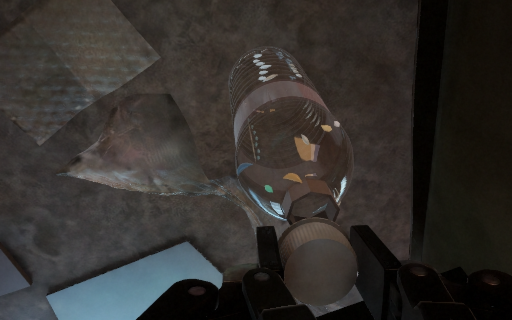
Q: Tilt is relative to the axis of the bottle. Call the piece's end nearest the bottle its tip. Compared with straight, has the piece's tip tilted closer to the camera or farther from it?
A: Farther from the camera.
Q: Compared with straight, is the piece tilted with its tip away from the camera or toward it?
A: It's tilted with its tip away from the camera.
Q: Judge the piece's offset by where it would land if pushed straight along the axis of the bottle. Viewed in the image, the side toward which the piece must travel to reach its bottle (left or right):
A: Right
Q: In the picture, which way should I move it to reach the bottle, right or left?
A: right
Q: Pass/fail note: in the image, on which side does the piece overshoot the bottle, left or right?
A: Left
